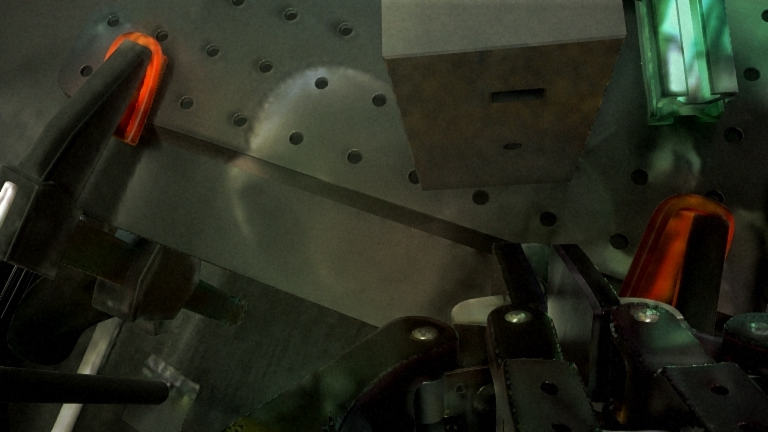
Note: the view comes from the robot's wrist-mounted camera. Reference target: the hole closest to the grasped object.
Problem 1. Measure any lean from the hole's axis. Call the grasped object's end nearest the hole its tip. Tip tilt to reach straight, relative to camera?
3° away from the camera.
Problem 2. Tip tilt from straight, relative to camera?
3° toward the camera.
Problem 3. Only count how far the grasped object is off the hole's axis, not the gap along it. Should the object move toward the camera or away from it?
toward
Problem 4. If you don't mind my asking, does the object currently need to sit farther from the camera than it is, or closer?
closer
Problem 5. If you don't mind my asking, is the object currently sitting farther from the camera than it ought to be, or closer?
farther
